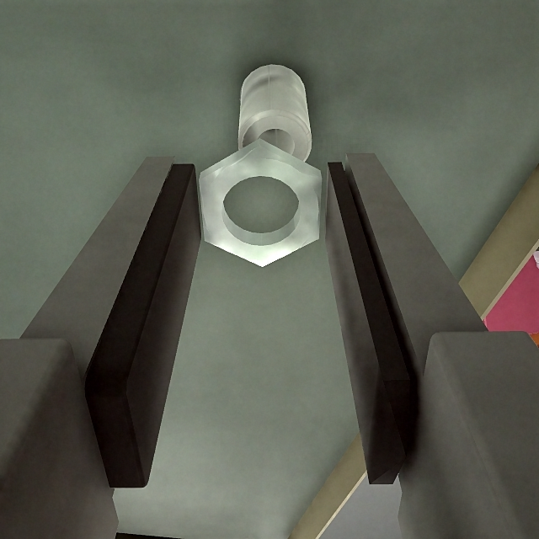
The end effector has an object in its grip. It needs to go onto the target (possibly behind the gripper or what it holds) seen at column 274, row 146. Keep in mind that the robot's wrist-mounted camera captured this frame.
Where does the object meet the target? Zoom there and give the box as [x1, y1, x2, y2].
[150, 90, 360, 300]
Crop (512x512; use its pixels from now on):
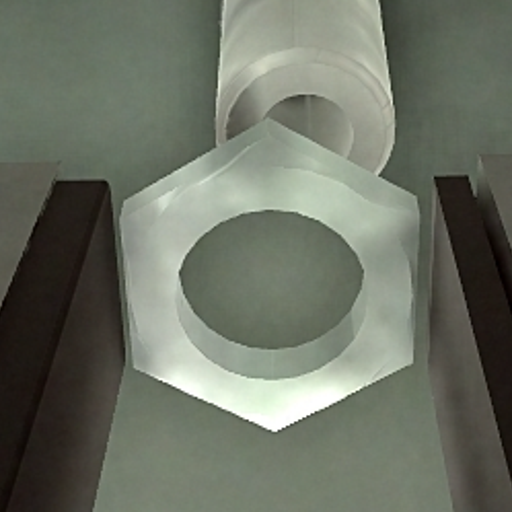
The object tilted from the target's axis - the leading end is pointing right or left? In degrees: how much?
0°
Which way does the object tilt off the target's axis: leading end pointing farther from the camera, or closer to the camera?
Farther
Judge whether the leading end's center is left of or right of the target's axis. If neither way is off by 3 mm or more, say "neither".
neither
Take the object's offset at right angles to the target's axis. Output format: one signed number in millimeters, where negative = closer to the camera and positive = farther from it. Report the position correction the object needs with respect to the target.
-6.4
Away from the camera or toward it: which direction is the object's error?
Away from the camera.
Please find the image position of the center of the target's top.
(304,137)
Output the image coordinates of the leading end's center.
(271,269)
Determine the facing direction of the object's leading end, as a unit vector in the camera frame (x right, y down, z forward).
[-0.01, -0.57, 0.82]
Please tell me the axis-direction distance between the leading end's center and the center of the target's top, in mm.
4.6 mm
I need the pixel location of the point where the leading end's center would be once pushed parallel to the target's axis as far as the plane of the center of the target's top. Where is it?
(271,228)
